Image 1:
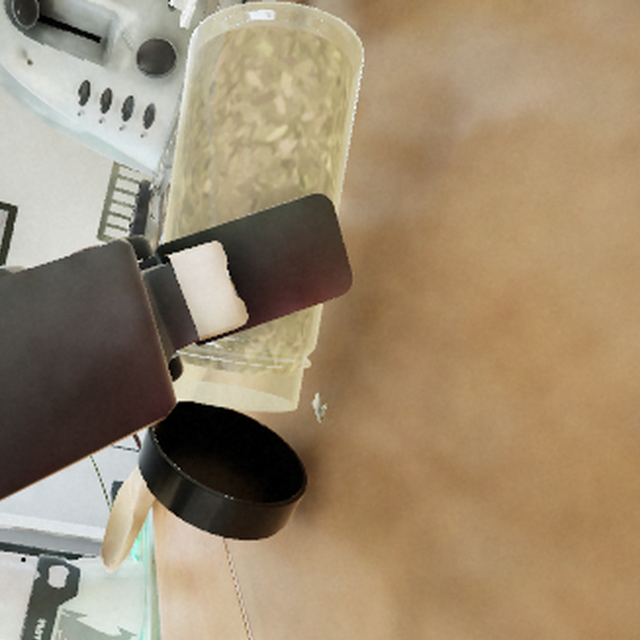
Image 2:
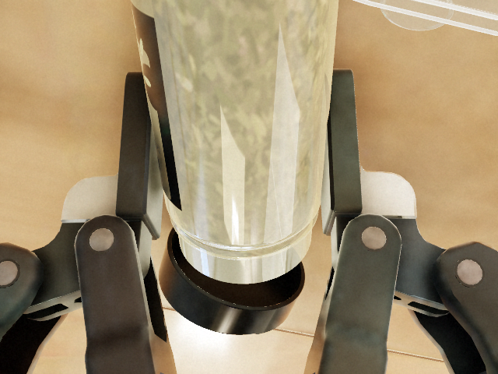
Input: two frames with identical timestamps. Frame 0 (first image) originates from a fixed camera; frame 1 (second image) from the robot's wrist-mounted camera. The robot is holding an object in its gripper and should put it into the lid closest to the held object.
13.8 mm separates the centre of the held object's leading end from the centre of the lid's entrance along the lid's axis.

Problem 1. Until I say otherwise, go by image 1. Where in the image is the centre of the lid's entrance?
(229, 446)

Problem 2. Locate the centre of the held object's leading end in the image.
(223, 394)

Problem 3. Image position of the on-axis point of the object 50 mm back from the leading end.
(252, 198)

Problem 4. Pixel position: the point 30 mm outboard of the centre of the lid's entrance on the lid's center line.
(271, 348)

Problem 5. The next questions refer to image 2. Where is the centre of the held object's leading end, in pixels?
(245, 232)

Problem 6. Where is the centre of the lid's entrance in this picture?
(238, 255)

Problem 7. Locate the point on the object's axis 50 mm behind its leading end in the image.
(238, 74)

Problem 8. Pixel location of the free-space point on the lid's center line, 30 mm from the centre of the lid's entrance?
(269, 176)

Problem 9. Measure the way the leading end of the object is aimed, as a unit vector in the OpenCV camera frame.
[0.03, 0.77, 0.64]

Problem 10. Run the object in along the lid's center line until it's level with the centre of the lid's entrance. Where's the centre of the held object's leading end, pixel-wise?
(231, 267)

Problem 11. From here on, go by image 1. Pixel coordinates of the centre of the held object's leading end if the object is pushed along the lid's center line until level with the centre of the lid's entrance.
(205, 437)

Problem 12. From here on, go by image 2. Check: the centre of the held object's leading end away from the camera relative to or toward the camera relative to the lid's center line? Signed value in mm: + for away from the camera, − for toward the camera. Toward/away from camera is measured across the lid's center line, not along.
-7

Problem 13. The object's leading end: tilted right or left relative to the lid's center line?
Right

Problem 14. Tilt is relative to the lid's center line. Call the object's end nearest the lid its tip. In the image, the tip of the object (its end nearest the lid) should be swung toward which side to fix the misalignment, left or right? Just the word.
left

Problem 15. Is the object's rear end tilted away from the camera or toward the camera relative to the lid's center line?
Toward

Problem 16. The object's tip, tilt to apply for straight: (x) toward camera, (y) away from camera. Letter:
x
